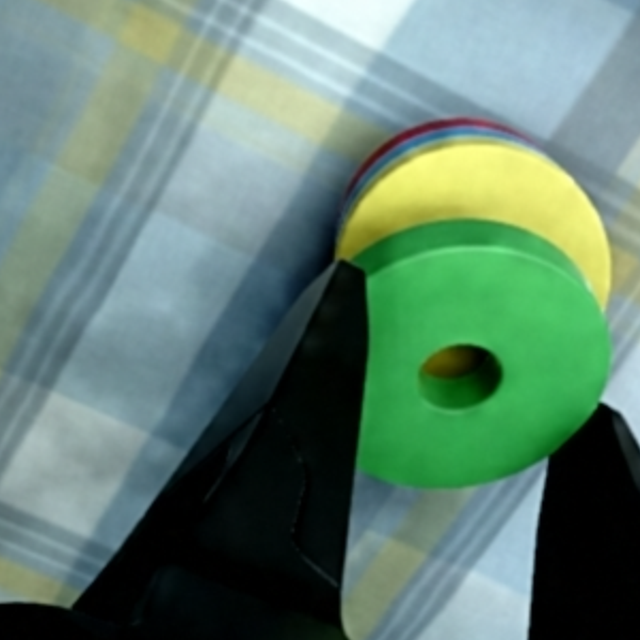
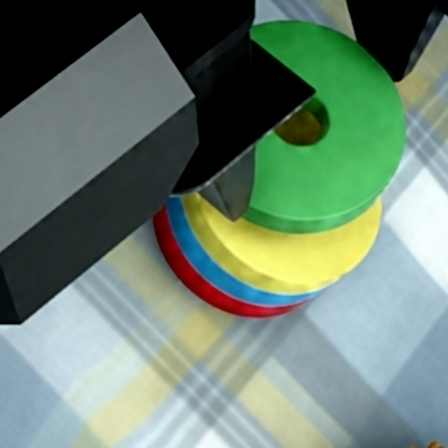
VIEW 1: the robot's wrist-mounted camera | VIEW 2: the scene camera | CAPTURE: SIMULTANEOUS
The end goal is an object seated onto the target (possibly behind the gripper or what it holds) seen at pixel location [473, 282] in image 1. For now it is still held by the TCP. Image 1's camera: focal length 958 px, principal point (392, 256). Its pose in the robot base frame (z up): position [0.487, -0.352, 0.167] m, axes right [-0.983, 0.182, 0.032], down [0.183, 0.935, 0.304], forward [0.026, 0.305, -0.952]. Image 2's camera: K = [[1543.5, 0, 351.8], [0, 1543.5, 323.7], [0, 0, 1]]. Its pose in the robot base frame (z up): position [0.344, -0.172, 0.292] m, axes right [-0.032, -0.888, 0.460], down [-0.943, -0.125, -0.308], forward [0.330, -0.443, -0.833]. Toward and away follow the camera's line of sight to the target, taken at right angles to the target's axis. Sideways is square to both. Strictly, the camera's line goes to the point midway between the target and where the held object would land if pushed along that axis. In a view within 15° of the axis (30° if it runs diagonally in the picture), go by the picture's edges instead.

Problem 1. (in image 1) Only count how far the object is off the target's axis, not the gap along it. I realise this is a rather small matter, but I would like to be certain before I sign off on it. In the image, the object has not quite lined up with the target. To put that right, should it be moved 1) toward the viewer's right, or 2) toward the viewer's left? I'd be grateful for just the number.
1

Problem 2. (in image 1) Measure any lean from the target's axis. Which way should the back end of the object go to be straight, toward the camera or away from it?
Toward the camera, by 15°.

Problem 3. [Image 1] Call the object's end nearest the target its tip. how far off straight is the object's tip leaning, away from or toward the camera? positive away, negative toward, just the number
-15°

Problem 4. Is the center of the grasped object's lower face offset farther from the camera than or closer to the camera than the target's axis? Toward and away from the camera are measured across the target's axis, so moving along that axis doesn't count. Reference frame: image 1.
Farther

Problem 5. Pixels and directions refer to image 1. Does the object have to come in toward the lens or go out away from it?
in
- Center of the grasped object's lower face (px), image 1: (451, 345)
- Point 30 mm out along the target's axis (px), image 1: (499, 359)
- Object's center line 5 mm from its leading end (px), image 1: (456, 366)
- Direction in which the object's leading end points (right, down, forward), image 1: [-0.10, -0.53, 0.84]
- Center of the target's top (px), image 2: (290, 184)
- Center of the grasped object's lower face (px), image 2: (292, 134)
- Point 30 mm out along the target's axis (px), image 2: (356, 124)
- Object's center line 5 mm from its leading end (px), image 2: (296, 123)
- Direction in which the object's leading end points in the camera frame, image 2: [-0.21, 0.31, 0.93]
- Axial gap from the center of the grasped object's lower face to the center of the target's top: 11.5 mm
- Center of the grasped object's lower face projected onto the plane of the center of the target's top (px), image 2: (268, 156)
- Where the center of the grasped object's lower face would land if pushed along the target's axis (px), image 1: (444, 316)
